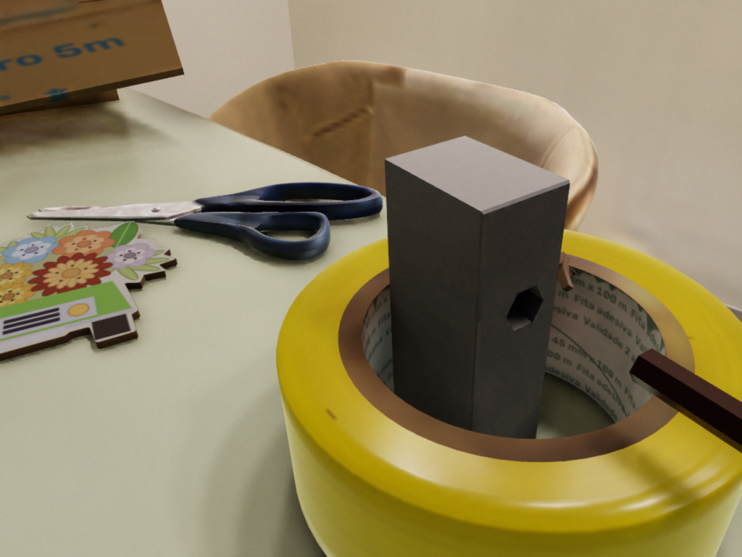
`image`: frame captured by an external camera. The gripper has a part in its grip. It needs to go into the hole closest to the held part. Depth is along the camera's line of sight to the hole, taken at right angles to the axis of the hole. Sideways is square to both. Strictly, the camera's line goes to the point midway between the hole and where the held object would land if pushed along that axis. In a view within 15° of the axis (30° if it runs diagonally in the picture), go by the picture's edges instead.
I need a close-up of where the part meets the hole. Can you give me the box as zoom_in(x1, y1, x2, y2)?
zoom_in(342, 110, 742, 510)
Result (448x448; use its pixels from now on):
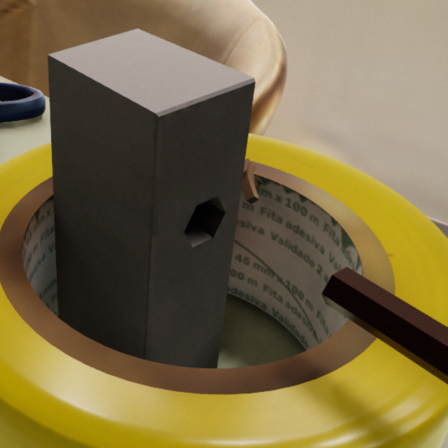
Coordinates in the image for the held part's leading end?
[335, 285]
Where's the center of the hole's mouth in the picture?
[205, 222]
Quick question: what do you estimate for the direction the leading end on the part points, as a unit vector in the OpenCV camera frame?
[-0.52, -0.43, 0.74]
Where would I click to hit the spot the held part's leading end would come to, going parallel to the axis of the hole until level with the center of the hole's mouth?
[206, 203]
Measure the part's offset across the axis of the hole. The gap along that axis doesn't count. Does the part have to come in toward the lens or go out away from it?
out
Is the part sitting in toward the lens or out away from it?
in
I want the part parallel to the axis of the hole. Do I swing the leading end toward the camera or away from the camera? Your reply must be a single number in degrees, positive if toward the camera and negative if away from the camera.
1.2
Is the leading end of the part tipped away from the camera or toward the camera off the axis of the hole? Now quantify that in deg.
away, 1.2°
